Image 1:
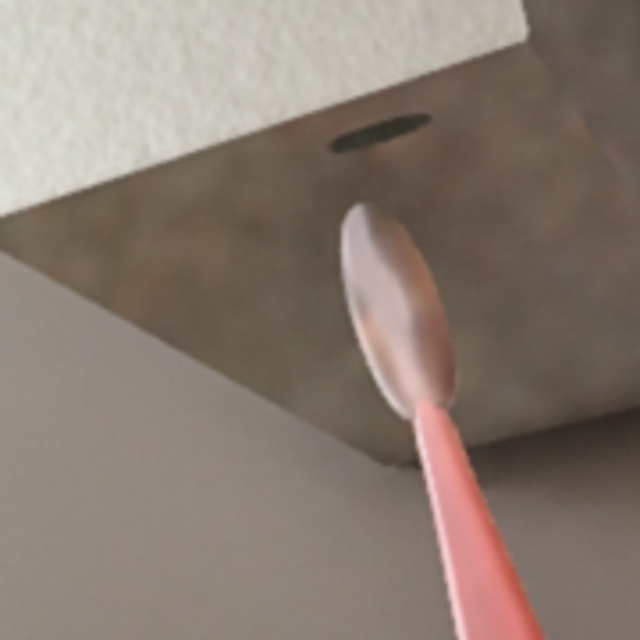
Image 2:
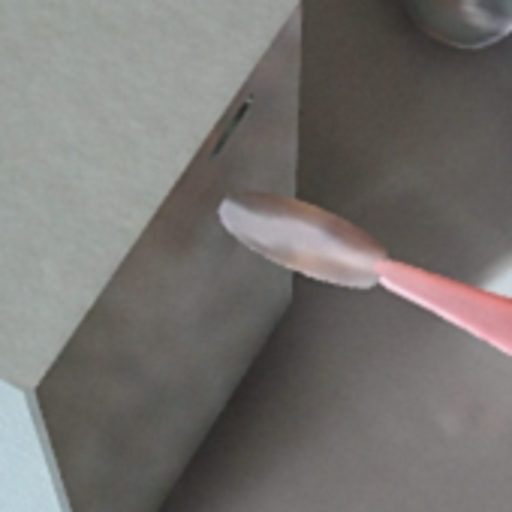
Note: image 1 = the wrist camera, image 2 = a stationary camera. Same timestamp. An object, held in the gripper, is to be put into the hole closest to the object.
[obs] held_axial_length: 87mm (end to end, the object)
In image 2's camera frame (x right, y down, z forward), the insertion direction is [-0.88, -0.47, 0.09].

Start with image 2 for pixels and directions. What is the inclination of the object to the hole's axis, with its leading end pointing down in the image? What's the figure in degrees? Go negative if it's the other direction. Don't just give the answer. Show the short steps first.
Leading end at (222, 204)
20 mm back along its center line: (418, 285)
If it were straight, that would be at (406, 306)
The difference has a component of 23.8 px up in the image
At about 10.77 px/mm, that's 23.8 / 10.77 = 2.2 mm
Its rear end leans asin(2.2 / 20) = 6° that way, so its leading end points down in the image
Answer: 6
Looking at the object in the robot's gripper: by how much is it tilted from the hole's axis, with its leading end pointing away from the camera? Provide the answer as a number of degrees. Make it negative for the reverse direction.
-3
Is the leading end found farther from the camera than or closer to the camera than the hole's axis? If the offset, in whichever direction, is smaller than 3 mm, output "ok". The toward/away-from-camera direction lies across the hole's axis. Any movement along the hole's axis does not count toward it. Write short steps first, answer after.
Image 2: leading end at (222, 204), hole at (230, 128)
Image 1: leading end at (362, 208), hole at (379, 133)
Let g be the gap along the axis, d the offset away from image 2's camera, and s the offset downward in image 2
s ≈ 6.5 mm
In image 2 it looks 2.8 mm out along the axis: 0.98 g + 0.21 d = 2.8
In image 1 it looks -2.2 mm across the axis (right is positive): 0.57 d - 0.82 s = -2.2
Solving: g = 1.7 mm, d = 5.5 mm
Answer: Farther
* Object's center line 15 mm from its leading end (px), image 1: (423, 396)
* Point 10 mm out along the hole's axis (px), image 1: (404, 265)
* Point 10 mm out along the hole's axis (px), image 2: (324, 180)
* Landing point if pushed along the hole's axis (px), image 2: (206, 195)
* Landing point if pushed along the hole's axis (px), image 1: (358, 186)
